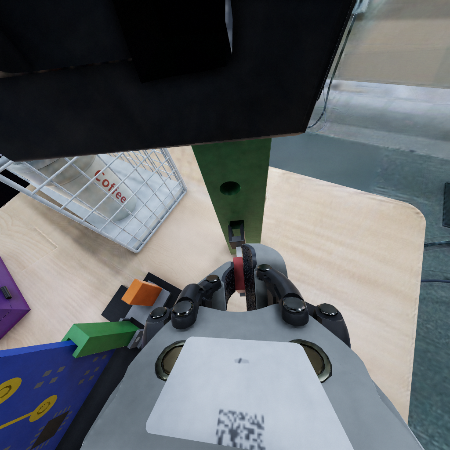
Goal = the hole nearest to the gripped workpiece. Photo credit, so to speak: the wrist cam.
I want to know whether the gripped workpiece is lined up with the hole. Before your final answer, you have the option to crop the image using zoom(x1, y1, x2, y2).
zoom(170, 190, 280, 300)
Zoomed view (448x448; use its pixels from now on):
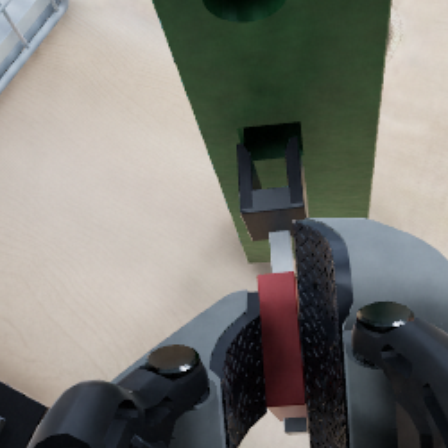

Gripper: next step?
Turn the gripped workpiece 3° clockwise, as seen from its rear end. Move the gripped workpiece 4 mm to the far side. Then push it straight in.

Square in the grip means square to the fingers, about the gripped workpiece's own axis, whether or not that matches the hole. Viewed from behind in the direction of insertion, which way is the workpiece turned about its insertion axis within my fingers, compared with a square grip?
Anticlockwise

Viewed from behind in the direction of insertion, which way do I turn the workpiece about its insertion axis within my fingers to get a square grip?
Clockwise

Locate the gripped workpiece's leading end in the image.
[271, 156]

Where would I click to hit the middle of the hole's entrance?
[271, 142]

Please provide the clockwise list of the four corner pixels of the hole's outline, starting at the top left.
[236, 128], [300, 121], [303, 155], [245, 161]

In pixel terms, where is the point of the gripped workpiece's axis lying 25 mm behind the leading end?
[278, 248]

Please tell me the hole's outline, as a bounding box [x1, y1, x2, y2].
[236, 121, 303, 161]

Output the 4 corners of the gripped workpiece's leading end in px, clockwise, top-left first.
[236, 143], [297, 135], [303, 168], [247, 175]

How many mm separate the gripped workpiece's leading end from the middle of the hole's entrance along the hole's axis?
6 mm

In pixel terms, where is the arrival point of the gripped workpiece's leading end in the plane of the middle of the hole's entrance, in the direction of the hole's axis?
[269, 136]
